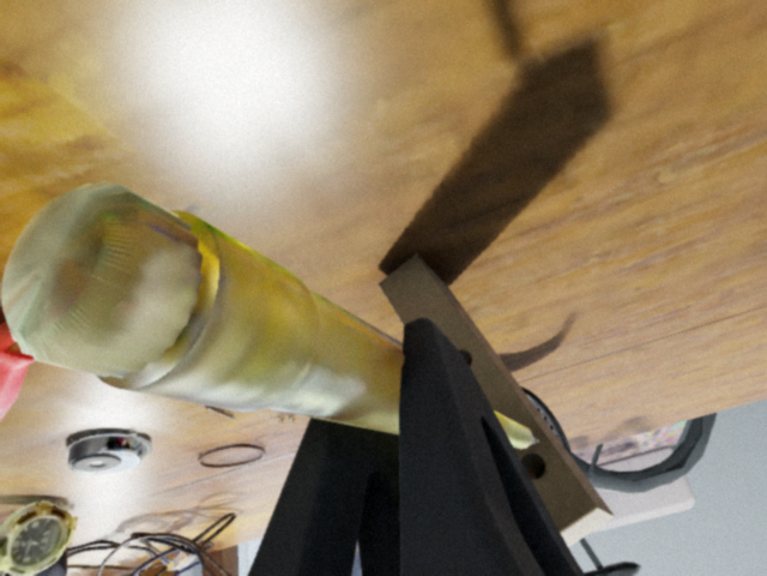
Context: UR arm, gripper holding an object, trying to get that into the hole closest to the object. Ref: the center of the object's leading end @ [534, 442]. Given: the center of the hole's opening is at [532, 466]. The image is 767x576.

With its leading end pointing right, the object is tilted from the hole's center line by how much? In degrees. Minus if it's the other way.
-1

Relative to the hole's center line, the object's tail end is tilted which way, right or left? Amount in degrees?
Right, 1°

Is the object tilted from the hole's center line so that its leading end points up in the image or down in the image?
Up

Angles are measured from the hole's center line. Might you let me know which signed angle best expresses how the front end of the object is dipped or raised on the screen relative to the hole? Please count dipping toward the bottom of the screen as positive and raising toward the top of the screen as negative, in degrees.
-5°

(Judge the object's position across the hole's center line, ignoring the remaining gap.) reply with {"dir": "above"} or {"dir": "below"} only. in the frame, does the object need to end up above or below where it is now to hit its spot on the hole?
{"dir": "below"}
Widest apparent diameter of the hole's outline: 27 px
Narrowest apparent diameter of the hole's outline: 25 px
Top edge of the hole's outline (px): [530, 453]
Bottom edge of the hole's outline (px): [533, 479]
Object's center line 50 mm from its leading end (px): [481, 422]
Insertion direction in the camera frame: [0.46, 0.39, 0.79]
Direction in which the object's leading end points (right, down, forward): [0.45, 0.31, 0.84]
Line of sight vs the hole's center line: 16°
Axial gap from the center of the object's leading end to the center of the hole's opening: 1.4 mm
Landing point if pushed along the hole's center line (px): [535, 443]
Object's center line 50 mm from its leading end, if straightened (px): [474, 400]
